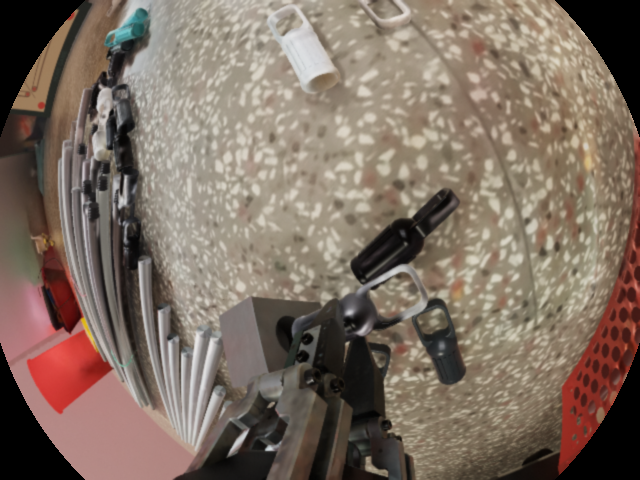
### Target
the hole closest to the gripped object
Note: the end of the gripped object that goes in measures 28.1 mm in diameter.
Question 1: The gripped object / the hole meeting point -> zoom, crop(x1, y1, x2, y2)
crop(250, 210, 470, 430)
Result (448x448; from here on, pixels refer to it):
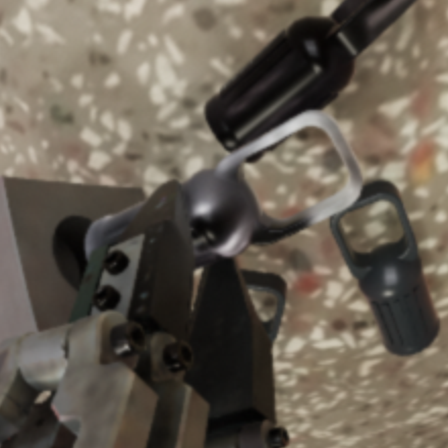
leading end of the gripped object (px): [113, 259]
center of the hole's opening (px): [85, 254]
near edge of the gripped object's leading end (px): [89, 269]
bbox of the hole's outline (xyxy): [52, 215, 115, 294]
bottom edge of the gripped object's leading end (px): [129, 296]
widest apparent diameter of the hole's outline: 84 px
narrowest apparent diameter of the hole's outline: 57 px
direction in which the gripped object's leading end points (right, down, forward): [-0.79, 0.51, 0.34]
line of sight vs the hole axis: 48°
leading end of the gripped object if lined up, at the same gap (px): [103, 247]
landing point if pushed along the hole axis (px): [94, 266]
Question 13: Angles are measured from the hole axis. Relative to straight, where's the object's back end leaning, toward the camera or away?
It's leaning away from the camera.
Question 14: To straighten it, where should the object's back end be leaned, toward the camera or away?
It should be leaned toward the camera.
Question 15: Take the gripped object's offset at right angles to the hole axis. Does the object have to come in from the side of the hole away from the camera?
Yes
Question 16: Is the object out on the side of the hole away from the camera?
Yes
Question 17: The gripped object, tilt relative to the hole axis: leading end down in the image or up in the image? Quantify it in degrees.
0°
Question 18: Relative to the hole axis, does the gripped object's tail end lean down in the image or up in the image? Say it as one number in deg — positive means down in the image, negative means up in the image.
0
